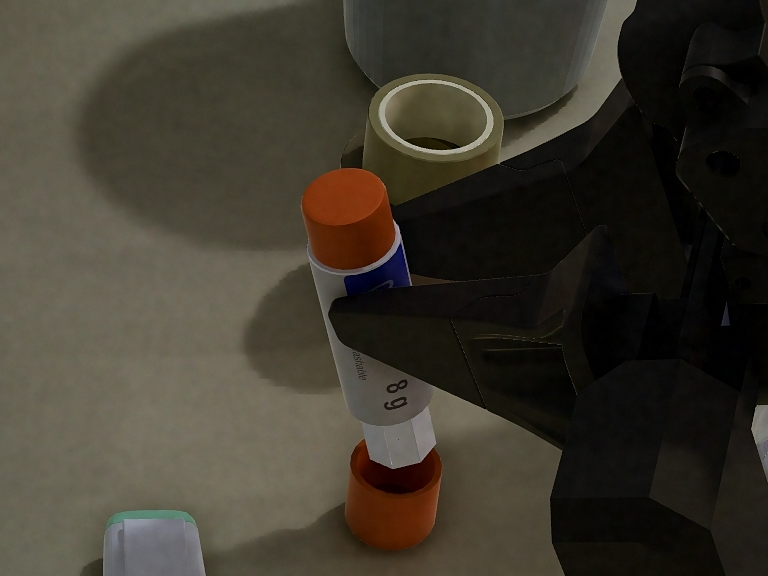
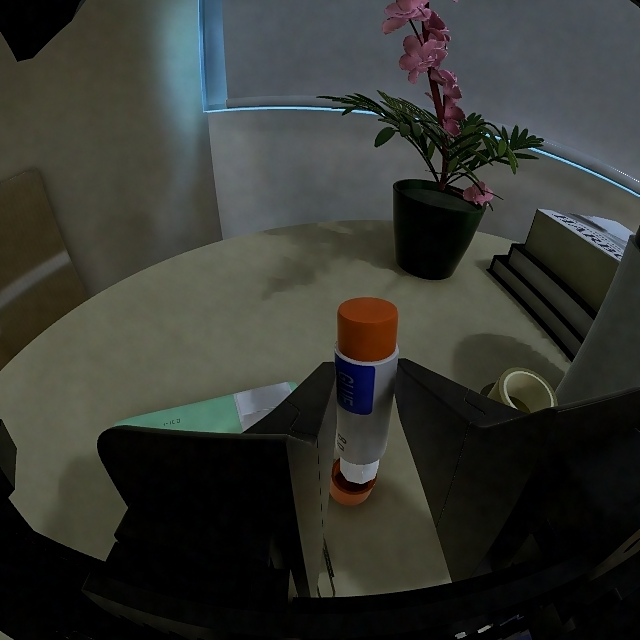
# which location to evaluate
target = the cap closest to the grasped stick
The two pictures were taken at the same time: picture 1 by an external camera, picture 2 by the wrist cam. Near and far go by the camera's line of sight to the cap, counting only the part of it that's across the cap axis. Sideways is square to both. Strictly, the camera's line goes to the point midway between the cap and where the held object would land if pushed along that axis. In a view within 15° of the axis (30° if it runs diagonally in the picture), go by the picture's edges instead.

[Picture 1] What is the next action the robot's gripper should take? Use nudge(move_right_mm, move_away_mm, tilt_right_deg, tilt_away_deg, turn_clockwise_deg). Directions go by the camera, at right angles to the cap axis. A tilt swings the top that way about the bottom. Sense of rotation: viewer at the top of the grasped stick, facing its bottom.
nudge(-0.3, -1.5, 14, 2, 0)
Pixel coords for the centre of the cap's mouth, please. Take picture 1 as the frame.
[396, 464]
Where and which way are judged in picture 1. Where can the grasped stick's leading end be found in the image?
[400, 441]
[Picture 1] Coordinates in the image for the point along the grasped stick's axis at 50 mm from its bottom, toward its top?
[364, 288]
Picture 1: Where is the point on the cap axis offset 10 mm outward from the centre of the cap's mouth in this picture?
[400, 435]
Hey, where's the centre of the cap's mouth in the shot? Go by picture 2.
[354, 473]
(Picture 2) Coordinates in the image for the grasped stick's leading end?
[359, 468]
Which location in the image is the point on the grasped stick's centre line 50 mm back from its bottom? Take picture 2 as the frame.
[365, 382]
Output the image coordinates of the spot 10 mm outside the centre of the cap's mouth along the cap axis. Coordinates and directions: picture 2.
[356, 465]
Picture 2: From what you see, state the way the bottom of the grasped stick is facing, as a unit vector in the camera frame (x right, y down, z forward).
[0.04, 0.89, 0.46]
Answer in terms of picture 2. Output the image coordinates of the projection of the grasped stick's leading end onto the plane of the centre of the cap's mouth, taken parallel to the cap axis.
[357, 473]
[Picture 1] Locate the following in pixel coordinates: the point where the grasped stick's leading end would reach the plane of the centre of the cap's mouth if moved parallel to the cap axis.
[398, 460]
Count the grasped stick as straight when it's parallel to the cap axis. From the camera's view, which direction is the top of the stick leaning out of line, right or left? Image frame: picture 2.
Left
